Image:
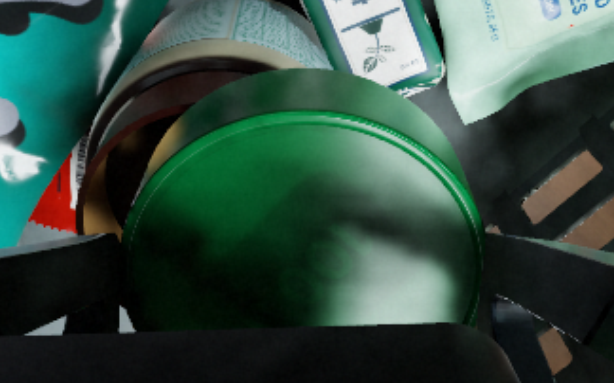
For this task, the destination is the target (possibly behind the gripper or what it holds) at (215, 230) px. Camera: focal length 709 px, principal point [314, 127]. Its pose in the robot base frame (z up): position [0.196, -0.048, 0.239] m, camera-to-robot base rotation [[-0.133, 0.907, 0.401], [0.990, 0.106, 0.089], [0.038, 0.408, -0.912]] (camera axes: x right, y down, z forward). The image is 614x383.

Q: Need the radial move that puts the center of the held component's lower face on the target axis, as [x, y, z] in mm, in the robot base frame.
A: [7.1, -18.1, 0.0]
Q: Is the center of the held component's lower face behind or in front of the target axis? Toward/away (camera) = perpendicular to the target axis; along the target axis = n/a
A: In front
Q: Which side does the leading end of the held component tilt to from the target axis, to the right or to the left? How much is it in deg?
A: Right, 2 degrees
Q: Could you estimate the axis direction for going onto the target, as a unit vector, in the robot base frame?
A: [0.00, 0.00, -1.00]
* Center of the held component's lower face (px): [304, 223]
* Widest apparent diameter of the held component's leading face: 329 px
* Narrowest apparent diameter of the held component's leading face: 284 px
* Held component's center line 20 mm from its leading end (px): [304, 281]
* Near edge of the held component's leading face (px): [319, 67]
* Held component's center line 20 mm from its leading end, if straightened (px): [307, 283]
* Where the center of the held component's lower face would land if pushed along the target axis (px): [304, 209]
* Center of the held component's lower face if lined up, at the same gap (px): [213, 244]
